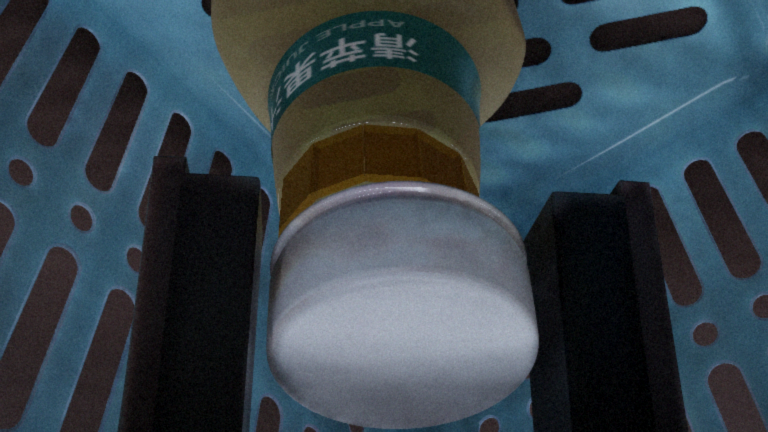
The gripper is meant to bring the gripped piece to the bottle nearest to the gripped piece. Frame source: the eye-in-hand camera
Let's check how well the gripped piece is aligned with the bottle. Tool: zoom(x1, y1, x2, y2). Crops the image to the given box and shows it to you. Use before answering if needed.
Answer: zoom(210, 32, 610, 432)
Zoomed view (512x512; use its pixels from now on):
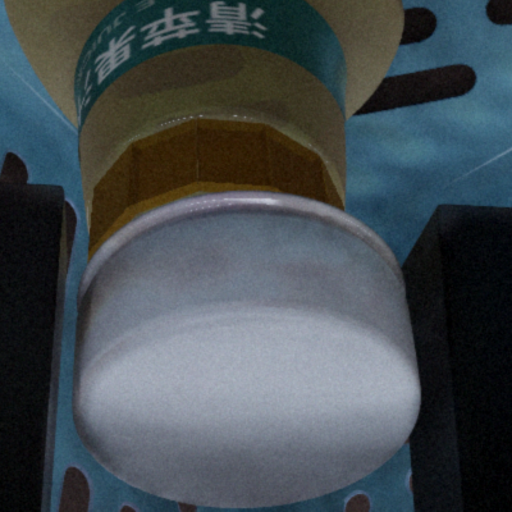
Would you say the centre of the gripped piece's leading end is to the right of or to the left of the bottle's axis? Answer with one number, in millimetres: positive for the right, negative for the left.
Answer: 2.6
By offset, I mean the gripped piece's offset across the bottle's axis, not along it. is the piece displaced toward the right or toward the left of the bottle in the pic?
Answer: toward the right
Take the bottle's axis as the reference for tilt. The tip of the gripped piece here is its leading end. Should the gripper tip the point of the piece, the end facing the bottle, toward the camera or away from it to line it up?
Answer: Away from it
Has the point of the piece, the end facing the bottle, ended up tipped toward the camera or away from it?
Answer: Toward the camera
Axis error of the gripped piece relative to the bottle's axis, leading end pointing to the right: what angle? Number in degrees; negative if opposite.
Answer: 1
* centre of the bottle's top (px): [219, 287]
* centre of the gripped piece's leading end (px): [241, 304]
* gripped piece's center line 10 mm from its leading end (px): [244, 372]
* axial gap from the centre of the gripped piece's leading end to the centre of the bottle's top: 3.2 mm
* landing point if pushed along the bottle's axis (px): [240, 286]
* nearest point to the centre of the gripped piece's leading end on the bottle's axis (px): [219, 305]
